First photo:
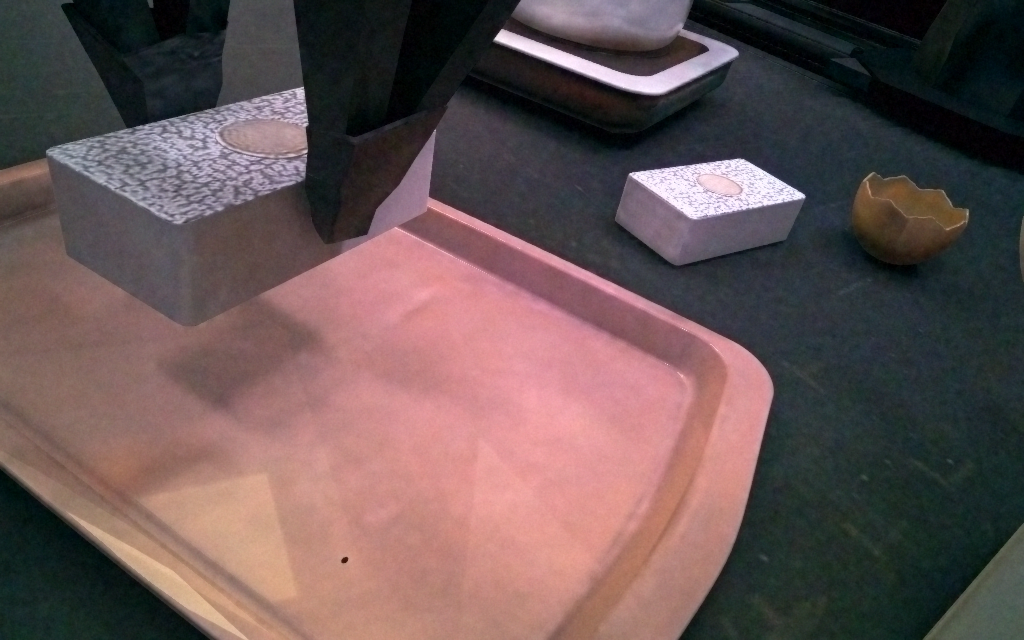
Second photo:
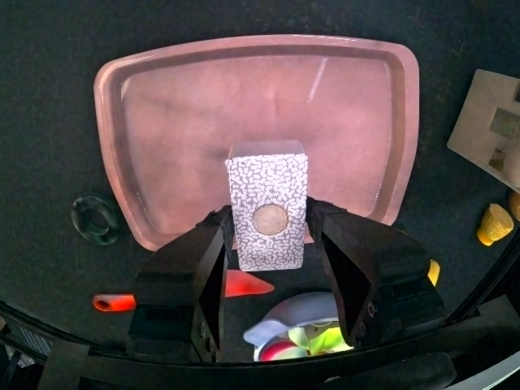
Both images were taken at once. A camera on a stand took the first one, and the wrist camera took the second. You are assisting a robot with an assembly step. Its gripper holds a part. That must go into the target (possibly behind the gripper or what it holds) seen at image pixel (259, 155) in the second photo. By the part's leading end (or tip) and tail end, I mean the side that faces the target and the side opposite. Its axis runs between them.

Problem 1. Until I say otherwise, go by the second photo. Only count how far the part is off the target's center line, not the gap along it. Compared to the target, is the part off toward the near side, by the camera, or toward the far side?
Toward the far side, 16 mm.
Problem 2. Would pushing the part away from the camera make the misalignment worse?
Yes
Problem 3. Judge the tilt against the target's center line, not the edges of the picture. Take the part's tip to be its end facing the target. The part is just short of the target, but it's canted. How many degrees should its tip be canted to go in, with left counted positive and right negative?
+2°
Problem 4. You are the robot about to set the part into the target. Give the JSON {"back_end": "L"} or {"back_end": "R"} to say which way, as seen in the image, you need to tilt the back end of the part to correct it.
{"back_end": "R"}
